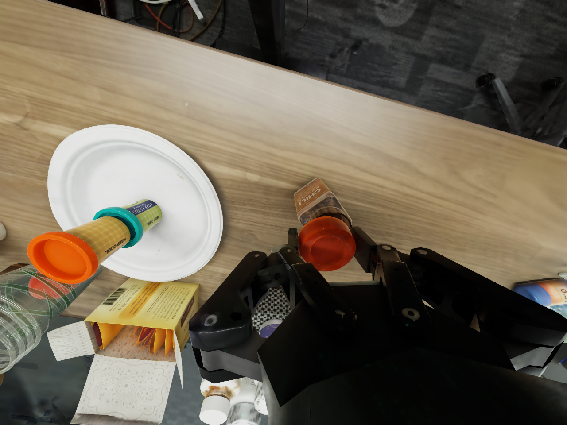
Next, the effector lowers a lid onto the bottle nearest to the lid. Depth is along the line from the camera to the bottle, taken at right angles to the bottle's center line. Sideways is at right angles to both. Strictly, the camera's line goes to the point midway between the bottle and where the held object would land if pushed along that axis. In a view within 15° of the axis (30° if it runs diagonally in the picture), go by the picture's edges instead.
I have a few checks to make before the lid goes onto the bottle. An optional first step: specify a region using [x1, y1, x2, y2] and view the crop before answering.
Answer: [270, 190, 370, 290]
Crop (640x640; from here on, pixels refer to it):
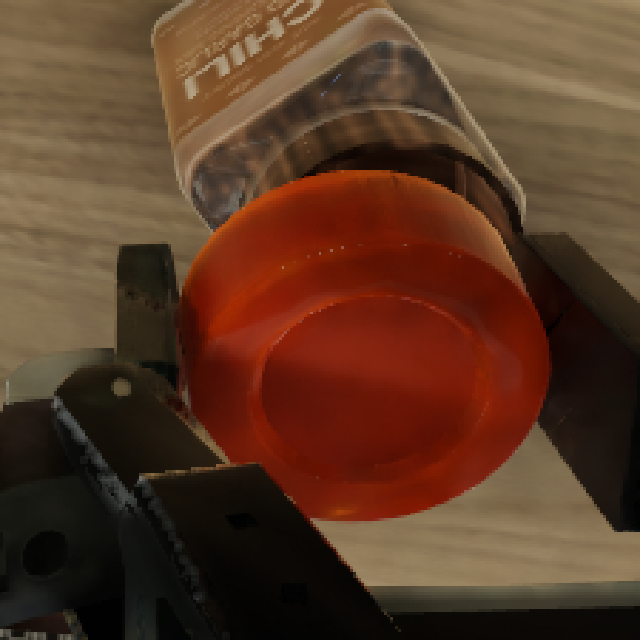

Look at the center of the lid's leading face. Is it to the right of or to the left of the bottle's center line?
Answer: left

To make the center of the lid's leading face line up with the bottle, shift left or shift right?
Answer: right

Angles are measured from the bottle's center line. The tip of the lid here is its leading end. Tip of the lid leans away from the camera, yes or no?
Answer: No

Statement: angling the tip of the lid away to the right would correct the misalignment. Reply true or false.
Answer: false

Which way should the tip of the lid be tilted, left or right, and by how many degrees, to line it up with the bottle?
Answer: Left, 4 degrees

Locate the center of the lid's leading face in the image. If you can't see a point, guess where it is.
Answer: [345, 314]

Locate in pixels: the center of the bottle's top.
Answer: [389, 264]

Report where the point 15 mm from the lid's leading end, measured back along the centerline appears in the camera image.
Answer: [367, 386]

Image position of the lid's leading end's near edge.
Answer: [281, 183]

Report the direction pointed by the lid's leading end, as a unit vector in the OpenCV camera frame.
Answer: [0.01, -0.46, 0.89]

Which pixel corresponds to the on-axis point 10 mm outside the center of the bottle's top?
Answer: [407, 299]

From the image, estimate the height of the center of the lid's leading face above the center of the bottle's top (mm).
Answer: 8.3 mm

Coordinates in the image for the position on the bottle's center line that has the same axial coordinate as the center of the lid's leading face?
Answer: [404, 293]

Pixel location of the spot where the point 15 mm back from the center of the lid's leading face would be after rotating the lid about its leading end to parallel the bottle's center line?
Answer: [370, 375]

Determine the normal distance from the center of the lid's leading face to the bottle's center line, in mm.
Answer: 8.2 mm
